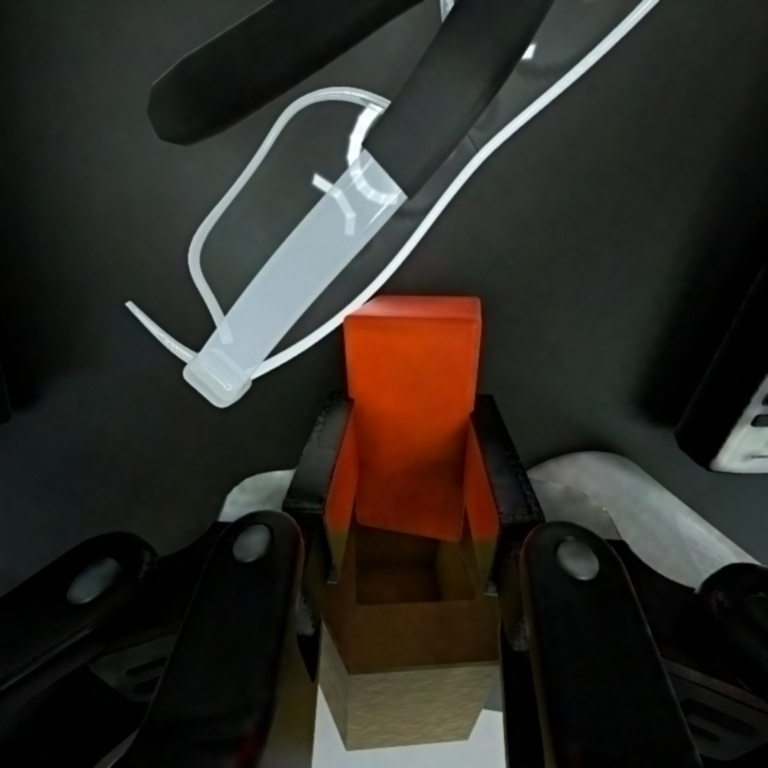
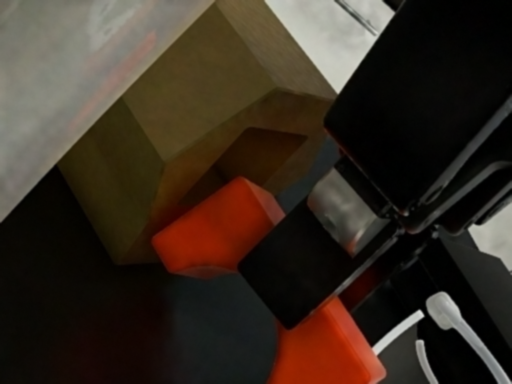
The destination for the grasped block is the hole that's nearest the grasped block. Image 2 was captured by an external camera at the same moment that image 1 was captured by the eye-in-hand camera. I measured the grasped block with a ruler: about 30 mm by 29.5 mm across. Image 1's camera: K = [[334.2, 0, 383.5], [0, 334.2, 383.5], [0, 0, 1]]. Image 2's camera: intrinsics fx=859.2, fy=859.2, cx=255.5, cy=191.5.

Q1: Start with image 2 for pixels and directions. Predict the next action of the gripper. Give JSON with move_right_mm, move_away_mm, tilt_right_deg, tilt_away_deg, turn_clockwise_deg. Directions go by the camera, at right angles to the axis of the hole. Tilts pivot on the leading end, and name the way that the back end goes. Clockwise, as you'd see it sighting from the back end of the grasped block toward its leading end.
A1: {"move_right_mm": 14.1, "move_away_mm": -3.3, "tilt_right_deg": 2, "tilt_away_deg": -6, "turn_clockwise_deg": -19}
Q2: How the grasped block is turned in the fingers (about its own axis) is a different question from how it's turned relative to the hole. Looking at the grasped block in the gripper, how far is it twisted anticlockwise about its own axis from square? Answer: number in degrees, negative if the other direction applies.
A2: -10
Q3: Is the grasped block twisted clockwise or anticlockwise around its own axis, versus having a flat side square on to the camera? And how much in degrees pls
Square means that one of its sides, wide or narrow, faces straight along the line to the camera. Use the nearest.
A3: anticlockwise, 12°
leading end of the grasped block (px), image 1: [415, 498]
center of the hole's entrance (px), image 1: [408, 546]
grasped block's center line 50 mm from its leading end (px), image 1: [418, 348]
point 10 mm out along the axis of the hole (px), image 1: [412, 522]
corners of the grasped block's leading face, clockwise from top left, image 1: [382, 463], [464, 475], [460, 545], [356, 526]
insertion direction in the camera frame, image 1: [-0.07, 0.88, 0.46]
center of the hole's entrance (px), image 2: [244, 169]
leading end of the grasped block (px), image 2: [212, 213]
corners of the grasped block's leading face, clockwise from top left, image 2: [147, 238], [240, 173], [270, 191], [187, 249]
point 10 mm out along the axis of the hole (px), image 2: [263, 197]
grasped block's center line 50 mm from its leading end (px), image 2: [309, 371]
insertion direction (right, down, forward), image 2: [-0.52, -0.76, 0.39]
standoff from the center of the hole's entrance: 4 mm
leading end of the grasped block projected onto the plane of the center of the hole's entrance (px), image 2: [204, 202]
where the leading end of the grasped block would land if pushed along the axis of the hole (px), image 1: [414, 507]
